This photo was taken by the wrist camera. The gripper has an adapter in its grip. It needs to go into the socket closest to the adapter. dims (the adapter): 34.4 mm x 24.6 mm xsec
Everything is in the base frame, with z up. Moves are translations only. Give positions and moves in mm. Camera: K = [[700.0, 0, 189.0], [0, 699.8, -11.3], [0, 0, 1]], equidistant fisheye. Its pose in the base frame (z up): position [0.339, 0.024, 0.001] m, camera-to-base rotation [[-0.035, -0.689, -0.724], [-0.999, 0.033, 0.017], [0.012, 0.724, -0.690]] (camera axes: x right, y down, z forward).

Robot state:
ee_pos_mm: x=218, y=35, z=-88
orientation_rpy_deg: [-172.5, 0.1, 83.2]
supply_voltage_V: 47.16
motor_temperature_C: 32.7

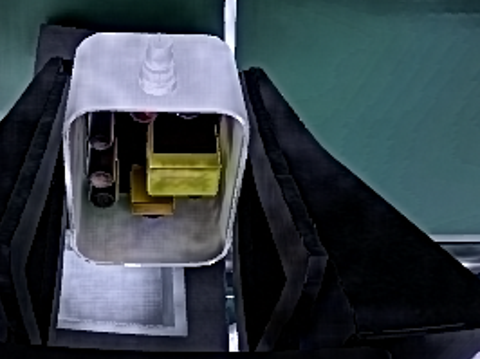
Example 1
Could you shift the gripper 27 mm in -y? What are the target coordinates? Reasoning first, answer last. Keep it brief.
Now at x=218, y=35, z=-88
Move by x=0, y=-27, z=0
x: 218 + 0 = 218
y: 35 - 27 = 8
z: -88 + 0 = -88
Answer: x=218, y=8, z=-88
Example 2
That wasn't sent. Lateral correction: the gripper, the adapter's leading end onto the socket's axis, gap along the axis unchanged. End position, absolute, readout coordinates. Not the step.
x=220, y=41, z=-83
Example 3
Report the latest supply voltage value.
47.16 V
